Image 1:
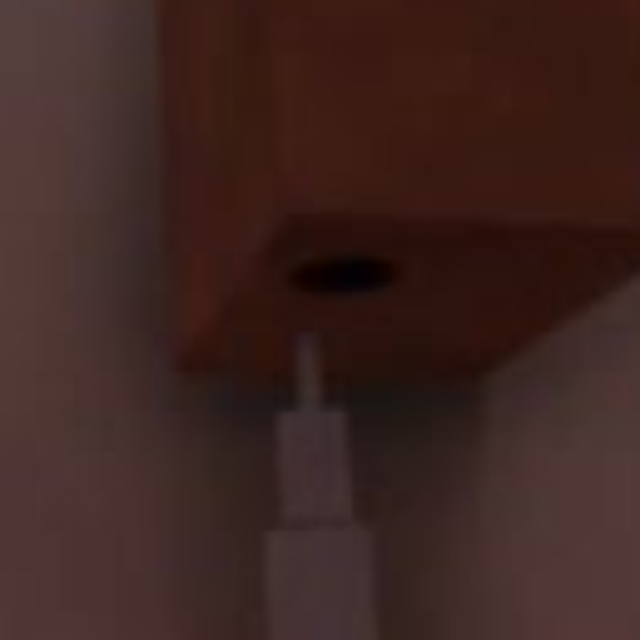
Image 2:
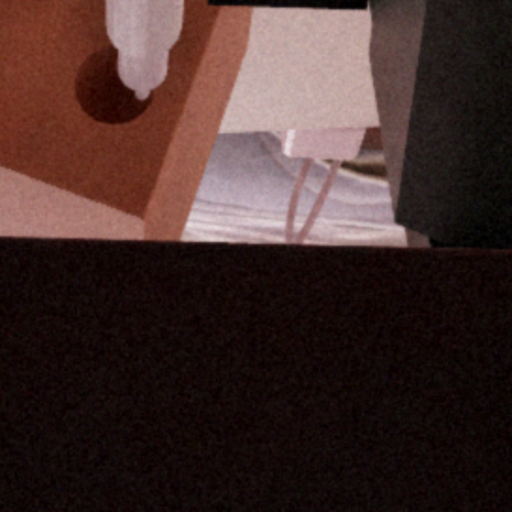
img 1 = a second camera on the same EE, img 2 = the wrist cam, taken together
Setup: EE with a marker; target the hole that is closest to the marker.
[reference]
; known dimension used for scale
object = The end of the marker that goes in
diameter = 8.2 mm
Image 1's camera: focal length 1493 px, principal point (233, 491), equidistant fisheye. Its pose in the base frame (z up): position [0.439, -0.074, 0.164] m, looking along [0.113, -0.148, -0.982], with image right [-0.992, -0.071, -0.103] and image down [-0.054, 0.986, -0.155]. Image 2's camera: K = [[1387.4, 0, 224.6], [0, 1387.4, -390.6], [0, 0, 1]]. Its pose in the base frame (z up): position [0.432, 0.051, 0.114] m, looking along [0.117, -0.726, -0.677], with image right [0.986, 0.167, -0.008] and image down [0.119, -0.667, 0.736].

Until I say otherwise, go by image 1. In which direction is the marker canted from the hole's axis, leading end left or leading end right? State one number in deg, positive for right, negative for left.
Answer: 0.3
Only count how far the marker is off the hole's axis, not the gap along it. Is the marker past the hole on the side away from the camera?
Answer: No
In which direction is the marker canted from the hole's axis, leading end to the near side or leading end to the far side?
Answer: near side
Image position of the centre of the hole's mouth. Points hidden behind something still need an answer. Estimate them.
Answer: (345, 276)
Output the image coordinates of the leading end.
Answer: (307, 335)
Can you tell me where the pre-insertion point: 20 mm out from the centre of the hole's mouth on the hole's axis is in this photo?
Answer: (360, 510)
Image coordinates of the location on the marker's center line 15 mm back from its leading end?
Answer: (317, 520)
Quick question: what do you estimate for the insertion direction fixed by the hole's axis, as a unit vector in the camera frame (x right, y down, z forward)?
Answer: [-0.05, -0.99, 0.16]
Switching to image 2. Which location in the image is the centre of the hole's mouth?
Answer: (115, 84)
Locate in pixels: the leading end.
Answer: (141, 95)
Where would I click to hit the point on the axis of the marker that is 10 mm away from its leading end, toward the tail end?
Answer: (143, 51)
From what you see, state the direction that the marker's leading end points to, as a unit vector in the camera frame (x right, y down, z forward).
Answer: [-0.06, 0.73, 0.68]
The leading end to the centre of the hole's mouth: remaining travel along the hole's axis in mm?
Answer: 6 mm
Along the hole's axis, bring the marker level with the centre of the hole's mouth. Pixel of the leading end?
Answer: (141, 117)
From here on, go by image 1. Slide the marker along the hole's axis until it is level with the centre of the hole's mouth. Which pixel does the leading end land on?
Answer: (303, 265)
